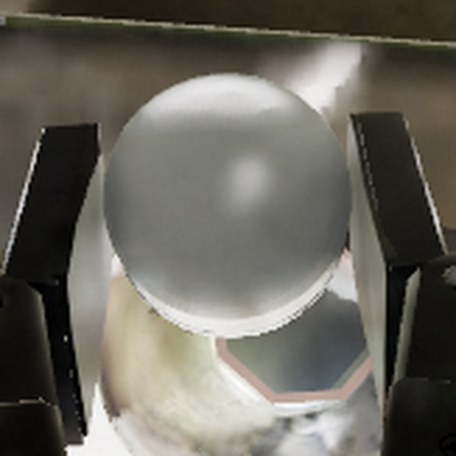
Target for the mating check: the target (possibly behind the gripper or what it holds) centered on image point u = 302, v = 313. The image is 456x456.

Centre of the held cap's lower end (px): (230, 219)
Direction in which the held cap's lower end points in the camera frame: [-0.04, 0.16, 0.99]
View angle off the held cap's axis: 8 deg
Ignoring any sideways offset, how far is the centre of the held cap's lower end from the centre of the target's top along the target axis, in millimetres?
Unclear when looking along the axis: about 0 to 12 mm. A look from the side would help.
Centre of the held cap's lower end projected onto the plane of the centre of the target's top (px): (230, 226)
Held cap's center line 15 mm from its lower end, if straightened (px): (232, 203)
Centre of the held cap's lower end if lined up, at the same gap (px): (305, 309)
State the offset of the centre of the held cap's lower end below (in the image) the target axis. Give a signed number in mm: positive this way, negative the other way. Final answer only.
-11.8
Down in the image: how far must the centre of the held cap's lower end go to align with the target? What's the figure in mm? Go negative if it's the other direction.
11.8
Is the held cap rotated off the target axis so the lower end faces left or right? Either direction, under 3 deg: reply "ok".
ok
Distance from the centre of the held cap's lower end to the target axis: 15.4 mm
